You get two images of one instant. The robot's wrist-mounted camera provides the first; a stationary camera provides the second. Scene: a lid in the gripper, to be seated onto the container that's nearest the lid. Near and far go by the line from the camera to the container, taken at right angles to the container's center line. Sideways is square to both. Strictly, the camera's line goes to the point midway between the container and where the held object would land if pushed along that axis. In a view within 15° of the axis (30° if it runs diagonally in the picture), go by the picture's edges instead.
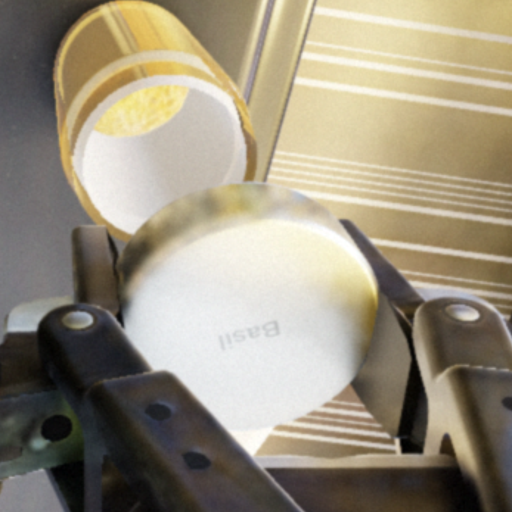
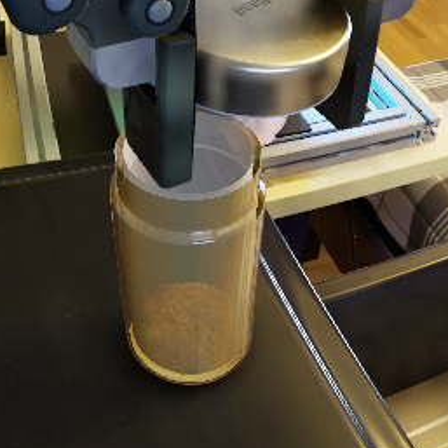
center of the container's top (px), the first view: (157, 147)
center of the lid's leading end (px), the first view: (231, 291)
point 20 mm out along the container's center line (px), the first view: (170, 179)
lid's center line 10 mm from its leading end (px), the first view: (244, 323)
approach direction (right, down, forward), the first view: [-0.01, -0.41, 0.91]
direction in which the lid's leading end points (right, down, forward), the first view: [-0.01, -0.48, 0.88]
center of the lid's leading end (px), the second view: (245, 56)
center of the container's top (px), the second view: (188, 181)
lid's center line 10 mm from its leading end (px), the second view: (250, 19)
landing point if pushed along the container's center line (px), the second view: (234, 200)
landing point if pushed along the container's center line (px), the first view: (189, 197)

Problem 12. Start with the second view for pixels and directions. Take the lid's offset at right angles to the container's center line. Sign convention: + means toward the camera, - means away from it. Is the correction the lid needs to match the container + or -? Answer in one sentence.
The correction is -.

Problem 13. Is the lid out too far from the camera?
No

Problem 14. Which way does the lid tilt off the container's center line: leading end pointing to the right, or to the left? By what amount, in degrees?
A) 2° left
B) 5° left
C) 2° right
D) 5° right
A

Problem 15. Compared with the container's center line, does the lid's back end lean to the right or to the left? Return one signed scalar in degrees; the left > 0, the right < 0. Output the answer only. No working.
-2

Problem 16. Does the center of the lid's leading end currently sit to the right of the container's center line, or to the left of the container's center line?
right

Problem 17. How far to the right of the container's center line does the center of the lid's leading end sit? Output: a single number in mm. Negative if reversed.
12.8

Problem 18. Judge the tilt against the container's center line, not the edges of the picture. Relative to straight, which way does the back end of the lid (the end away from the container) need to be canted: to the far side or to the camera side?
Far side

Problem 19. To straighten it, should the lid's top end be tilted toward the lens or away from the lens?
Away from the lens, 4 degrees.

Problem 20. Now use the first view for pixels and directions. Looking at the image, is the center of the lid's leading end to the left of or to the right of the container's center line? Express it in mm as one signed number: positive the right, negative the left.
2.0

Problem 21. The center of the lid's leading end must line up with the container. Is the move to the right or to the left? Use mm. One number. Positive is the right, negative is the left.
-2.0

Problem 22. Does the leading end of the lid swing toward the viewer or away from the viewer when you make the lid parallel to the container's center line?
away
